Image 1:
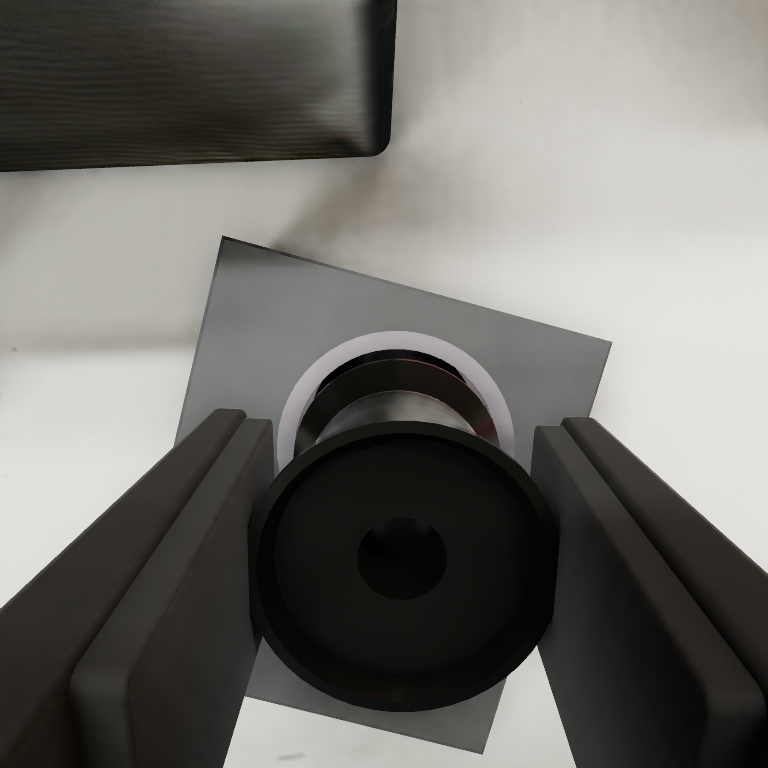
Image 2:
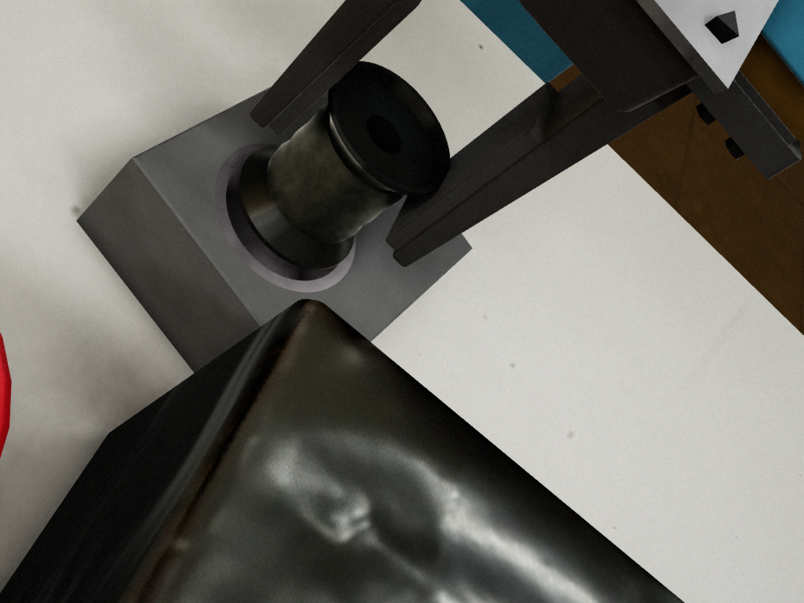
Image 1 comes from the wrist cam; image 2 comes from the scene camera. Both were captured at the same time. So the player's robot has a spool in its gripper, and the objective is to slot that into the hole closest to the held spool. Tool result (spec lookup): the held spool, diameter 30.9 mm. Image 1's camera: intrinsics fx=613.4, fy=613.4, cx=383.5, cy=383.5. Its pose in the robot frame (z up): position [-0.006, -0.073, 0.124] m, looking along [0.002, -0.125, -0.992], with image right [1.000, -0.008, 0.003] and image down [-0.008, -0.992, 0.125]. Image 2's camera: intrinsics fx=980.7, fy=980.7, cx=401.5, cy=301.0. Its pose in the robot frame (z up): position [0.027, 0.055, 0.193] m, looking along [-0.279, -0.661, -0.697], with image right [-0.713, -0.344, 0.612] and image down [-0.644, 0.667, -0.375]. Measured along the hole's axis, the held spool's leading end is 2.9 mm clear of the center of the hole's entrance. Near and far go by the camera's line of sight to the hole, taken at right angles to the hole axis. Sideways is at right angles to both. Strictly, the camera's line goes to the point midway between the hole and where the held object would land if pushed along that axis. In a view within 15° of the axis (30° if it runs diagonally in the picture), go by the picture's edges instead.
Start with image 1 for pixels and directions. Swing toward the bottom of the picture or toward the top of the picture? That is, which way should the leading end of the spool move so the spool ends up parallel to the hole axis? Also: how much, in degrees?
5° down

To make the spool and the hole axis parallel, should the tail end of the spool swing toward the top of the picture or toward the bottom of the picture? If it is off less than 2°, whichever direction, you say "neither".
Up

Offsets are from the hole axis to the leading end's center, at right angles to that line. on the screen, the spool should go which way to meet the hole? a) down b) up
b

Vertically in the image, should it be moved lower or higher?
Higher
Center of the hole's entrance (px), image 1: x=396, y=450
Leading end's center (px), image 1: x=396, y=459
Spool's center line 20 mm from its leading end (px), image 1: x=399, y=514
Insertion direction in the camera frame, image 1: [0.00, -0.12, 0.99]
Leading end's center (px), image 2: x=296, y=208
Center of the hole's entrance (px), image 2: x=288, y=216
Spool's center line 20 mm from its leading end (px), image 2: x=351, y=162
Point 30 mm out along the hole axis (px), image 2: x=366, y=152
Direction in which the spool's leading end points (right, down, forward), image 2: [-0.64, 0.43, 0.64]
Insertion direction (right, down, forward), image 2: [-0.61, 0.38, 0.70]
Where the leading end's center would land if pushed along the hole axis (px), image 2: x=289, y=214
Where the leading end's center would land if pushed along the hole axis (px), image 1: x=396, y=454
